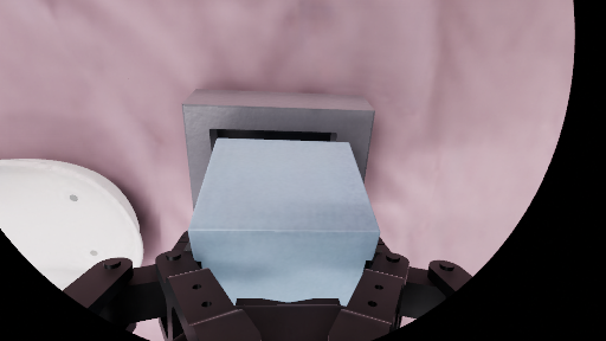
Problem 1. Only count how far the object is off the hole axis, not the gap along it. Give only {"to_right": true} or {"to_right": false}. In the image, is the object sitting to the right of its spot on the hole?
{"to_right": true}
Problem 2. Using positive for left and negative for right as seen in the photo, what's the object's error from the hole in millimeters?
-5.2 mm
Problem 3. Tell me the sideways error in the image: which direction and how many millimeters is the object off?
Right, 5.2 mm
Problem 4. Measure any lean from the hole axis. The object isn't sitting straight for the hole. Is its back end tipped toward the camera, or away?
Away
